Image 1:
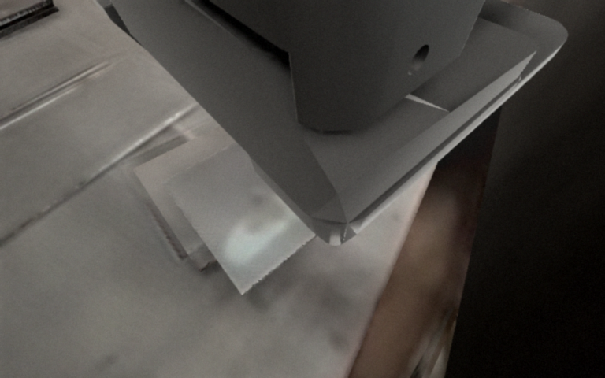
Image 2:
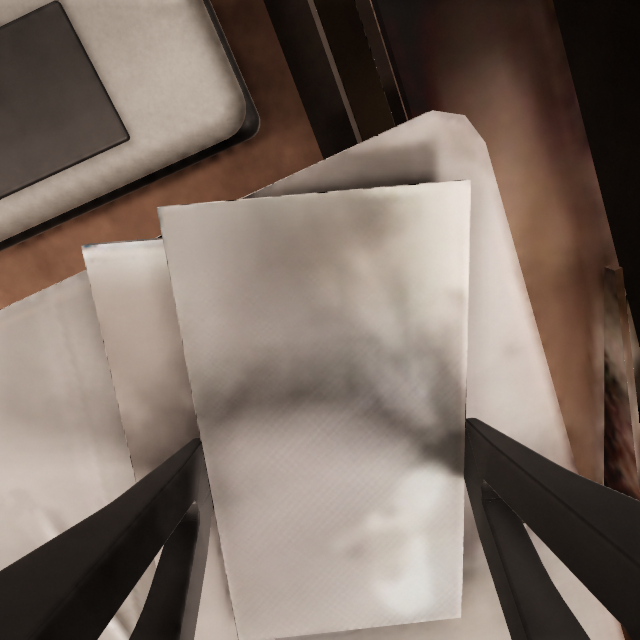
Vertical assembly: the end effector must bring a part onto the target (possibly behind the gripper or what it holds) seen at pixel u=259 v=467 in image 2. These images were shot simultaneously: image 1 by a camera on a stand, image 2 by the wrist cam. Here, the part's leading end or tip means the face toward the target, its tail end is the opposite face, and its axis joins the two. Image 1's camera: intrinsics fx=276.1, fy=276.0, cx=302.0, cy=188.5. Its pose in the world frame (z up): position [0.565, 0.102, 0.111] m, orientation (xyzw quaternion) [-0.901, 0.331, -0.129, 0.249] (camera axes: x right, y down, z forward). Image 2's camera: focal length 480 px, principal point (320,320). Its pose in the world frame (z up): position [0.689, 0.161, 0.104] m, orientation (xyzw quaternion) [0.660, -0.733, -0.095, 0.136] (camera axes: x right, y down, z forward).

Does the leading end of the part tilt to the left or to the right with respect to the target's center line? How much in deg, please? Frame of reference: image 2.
right, 1.0 degrees

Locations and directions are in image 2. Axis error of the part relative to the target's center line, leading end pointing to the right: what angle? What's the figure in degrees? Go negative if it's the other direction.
1.0

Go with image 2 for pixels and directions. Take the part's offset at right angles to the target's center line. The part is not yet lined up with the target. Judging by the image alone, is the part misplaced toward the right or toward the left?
Toward the right

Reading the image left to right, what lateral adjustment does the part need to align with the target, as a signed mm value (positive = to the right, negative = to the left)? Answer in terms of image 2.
-18.3 mm

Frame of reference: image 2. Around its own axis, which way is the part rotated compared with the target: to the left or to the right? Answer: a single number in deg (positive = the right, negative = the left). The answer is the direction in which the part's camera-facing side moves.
-0.6

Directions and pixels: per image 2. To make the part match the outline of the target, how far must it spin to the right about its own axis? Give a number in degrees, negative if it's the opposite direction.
0.6

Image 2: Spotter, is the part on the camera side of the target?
Yes

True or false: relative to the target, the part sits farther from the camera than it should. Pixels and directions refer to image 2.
False

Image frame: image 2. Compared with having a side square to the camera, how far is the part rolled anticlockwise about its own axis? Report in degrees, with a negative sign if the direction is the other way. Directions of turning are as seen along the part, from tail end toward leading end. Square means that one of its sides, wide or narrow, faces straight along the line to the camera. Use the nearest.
-3.4
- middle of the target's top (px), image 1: (271,151)
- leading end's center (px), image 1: (307,163)
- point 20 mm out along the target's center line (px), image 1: (270,121)
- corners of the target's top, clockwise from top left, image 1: (131,168), (316,78), (391,136), (198,271)
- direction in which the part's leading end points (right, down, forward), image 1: [-0.05, 0.54, 0.84]
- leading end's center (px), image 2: (335,441)
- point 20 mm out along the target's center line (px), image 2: (255,526)
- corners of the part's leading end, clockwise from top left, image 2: (159,206), (466,179), (458,608), (239,632)
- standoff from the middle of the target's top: 3.3 mm
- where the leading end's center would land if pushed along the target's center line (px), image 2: (333,434)
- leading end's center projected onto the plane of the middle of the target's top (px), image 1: (306,168)

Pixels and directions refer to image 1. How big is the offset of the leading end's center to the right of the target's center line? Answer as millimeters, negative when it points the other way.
17.6

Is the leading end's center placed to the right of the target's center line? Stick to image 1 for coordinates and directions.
yes
